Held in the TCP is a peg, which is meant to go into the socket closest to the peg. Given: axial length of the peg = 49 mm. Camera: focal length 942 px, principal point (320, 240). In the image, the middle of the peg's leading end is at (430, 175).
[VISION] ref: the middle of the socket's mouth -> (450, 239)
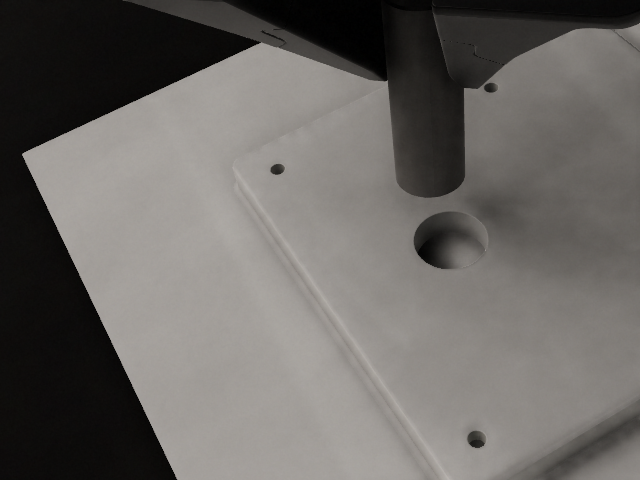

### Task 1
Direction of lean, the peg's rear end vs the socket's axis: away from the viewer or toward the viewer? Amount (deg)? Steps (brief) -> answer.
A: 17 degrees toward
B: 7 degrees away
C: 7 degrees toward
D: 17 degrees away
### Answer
Bottom at (430, 175)
30 mm back along its center line: (425, 68)
If it were straight, that would be at (423, 79)
The difference has a component of 11.8 px away from the viewer
At about 3.27 px/mm, that's 11.8 / 3.27 = 3.6 mm
Its rear end leans asin(3.6 / 30) = 7° that way, so its bottom points toward the viewer
=> B
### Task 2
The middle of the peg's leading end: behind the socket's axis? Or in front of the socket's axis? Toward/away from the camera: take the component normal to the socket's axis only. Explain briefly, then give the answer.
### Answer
Bottom at (430, 175), socket at (450, 239)
Gap along the axis ≈ 13.2 mm
Pushed straight in, it lands at (432, 211)
Its miss has a component of 28.5 px away from the viewer
Scale that way ≈ 3.26 px/mm
Offset = 28.5 / 3.26 = 8.7 mm
=> behind
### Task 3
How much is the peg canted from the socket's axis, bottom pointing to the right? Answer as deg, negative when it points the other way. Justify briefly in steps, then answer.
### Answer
Bottom at (430, 175)
30 mm back along its center line: (425, 68)
If it were straight, that would be at (423, 79)
The difference has a component of 2.3 px to the right
At about 4.84 px/mm, that's 2.3 / 4.84 = 0.5 mm
Its rear end leans asin(0.5 / 30) = 1° that way, so its bottom points to the left
=> -1
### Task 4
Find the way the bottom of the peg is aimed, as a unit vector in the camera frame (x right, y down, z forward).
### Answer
[0.12, 0.70, 0.70]
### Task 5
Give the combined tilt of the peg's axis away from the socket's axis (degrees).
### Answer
7 degrees
